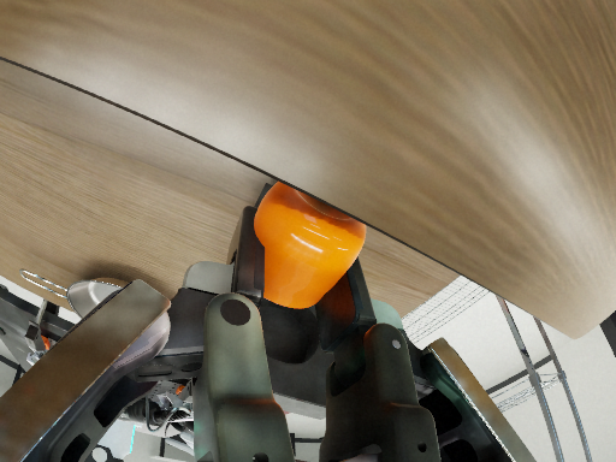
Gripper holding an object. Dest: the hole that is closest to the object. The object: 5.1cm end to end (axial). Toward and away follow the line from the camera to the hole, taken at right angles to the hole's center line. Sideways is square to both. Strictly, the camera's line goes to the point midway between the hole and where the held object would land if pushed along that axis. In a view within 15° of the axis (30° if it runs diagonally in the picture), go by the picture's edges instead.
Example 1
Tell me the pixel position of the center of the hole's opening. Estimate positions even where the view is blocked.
(283, 326)

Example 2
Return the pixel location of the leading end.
(282, 271)

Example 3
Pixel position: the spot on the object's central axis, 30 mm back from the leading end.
(320, 209)

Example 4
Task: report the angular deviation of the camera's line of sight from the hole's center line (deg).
36°

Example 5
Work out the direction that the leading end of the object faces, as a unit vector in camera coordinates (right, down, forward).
[-0.42, 0.68, 0.60]

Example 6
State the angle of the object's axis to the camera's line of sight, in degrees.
44°

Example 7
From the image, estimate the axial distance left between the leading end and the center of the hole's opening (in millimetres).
35.0 mm

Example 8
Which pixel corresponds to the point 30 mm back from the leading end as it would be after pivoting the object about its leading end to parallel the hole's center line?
(322, 209)

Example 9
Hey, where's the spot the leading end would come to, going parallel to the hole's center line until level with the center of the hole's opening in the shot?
(252, 318)

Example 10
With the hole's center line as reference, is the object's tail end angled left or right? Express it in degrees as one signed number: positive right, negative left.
-1

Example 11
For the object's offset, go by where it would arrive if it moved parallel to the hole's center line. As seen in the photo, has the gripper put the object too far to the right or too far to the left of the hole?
It has put it too far to the left.

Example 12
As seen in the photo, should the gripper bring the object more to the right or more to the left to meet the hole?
It should bring it more to the right.
